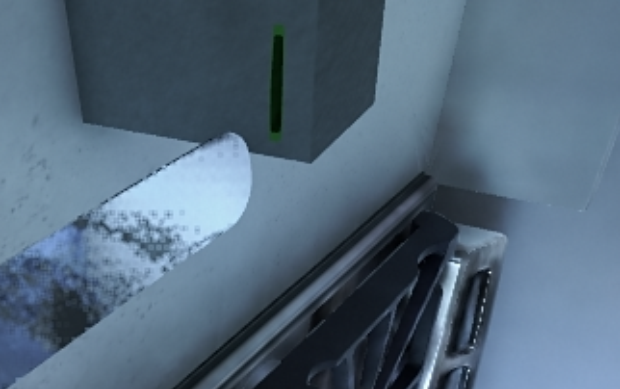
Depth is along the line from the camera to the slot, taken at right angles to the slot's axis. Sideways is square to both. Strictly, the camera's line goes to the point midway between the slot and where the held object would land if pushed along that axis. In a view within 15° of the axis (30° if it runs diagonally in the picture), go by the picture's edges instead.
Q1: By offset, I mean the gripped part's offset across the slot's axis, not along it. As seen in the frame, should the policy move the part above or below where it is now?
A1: Above

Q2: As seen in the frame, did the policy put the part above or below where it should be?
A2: Below

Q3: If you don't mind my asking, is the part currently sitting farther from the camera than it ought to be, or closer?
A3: farther

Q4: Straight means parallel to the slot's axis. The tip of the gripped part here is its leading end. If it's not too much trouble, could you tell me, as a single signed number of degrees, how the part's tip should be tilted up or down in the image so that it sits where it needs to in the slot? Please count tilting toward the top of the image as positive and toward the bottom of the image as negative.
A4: +6°

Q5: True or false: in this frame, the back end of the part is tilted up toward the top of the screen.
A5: True
